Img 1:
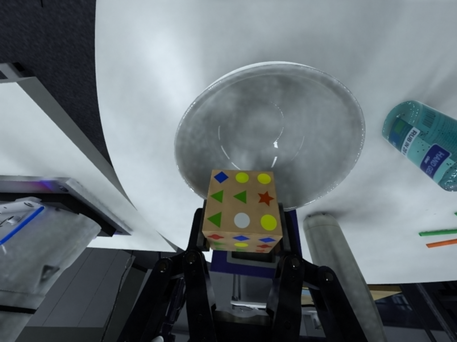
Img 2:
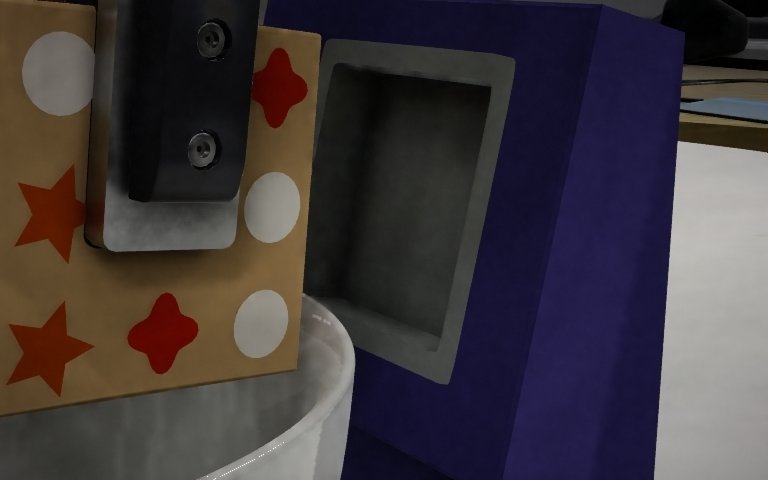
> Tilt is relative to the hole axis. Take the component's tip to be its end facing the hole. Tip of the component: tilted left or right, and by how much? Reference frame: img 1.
Right by 7°
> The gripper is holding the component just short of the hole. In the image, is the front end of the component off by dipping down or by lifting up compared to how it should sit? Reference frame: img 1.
down
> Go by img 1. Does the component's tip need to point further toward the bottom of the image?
No
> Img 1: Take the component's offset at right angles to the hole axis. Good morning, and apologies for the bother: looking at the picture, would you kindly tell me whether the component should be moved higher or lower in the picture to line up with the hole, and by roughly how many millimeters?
Lower, by 3.4 mm
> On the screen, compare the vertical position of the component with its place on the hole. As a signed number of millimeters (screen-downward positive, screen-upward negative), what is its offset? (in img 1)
-3.4 mm
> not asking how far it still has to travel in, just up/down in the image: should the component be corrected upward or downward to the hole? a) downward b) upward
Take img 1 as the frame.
a
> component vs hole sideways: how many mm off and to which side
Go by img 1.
27.8 mm, left
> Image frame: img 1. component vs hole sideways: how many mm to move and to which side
27.8 mm, right
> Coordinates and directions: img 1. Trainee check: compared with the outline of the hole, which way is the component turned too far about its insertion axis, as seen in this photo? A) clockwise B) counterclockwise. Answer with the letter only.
B
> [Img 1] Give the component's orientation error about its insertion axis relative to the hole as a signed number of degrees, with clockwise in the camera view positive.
-3°
